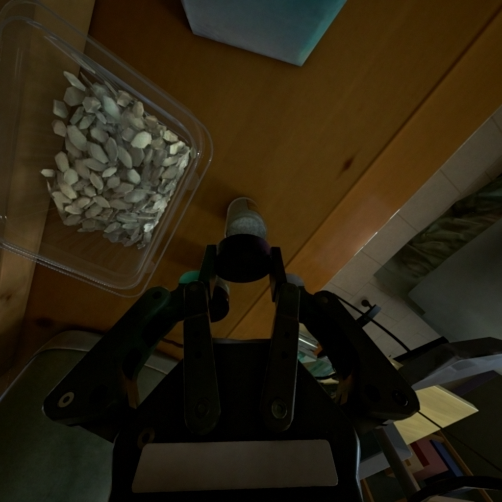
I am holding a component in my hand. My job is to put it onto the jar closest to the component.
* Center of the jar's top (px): [246, 235]
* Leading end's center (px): [242, 254]
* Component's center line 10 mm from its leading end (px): [243, 264]
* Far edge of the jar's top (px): [247, 252]
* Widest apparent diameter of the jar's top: 38 px
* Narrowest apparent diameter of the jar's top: 35 px
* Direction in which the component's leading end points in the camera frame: [-0.06, -0.76, 0.65]
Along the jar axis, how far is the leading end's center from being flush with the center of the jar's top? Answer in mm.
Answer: Unclear at this size: probably 32 to 51 mm. A closer look would help.
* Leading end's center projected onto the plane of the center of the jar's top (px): [241, 236]
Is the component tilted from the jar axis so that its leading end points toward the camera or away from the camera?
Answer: Toward
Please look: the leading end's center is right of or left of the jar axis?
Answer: Left
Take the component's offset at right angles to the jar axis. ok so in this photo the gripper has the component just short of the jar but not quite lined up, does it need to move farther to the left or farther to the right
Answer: farther to the right
